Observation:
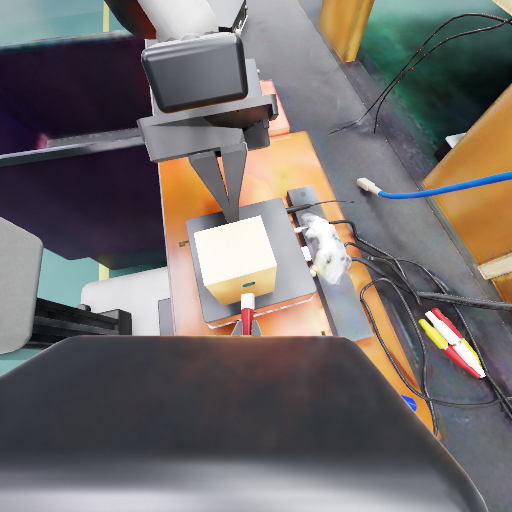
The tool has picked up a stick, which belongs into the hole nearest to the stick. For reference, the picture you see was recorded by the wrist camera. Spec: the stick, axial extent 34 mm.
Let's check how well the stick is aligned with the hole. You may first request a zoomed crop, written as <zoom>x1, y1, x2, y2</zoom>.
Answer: <zoom>210, 250, 310, 350</zoom>
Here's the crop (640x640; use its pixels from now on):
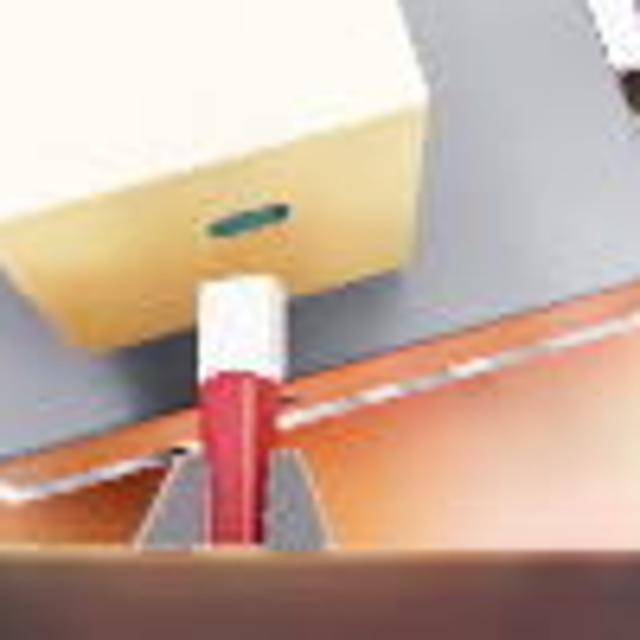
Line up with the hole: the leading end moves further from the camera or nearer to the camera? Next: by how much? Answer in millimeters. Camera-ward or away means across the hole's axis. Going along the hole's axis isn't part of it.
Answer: Hard to tell from this view: probably between 1.0 mm nearer and 10.0 mm further. A closer look or another angle would help.
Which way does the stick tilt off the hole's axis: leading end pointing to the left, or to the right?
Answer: Right
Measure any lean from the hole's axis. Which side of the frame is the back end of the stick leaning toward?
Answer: Left
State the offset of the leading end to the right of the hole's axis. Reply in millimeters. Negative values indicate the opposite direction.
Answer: -2.5
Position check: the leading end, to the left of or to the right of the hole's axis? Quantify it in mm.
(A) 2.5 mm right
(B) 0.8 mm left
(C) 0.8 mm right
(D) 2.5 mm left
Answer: D
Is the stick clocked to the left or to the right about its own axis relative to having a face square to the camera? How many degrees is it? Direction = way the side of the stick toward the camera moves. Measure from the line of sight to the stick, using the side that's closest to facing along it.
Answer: Can't tell exactly from this view: probably between 33 deg left and 7 deg right. A closer look or another angle would help.
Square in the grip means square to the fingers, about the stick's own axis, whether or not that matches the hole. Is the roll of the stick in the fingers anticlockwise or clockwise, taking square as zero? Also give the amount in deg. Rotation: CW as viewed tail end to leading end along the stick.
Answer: Can't tell exactly from this view: probably between 5 deg clockwise and 35 deg anticlockwise. I'd look again from closer, or from another side.
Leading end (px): (242, 282)
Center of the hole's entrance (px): (249, 221)
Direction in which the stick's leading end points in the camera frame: [0.00, -0.92, 0.39]
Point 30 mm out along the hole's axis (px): (323, 490)
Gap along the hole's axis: 8.0 mm
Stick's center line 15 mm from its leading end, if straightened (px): (280, 421)
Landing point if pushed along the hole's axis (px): (223, 212)
